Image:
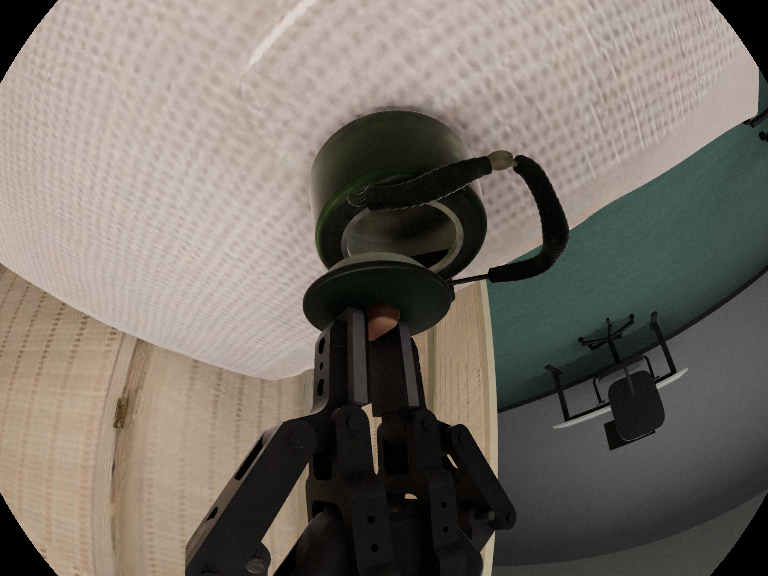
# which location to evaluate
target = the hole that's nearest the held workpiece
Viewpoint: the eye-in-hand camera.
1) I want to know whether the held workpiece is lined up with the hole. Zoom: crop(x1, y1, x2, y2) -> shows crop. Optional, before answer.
crop(250, 140, 570, 460)
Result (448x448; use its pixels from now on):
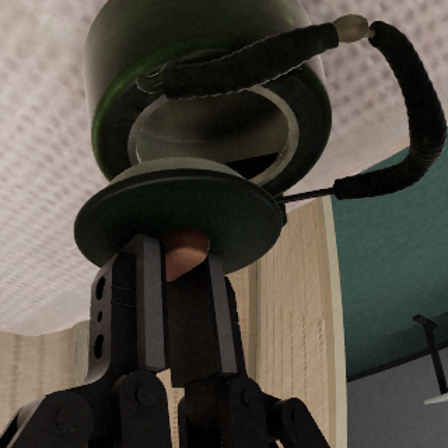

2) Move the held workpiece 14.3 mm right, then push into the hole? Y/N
Yes. It's already straight, so go ahead.
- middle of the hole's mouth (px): [214, 149]
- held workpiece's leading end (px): [176, 204]
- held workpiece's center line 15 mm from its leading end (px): [179, 247]
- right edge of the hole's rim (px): [291, 141]
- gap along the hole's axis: 22.0 mm
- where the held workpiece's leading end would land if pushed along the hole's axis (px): [173, 152]
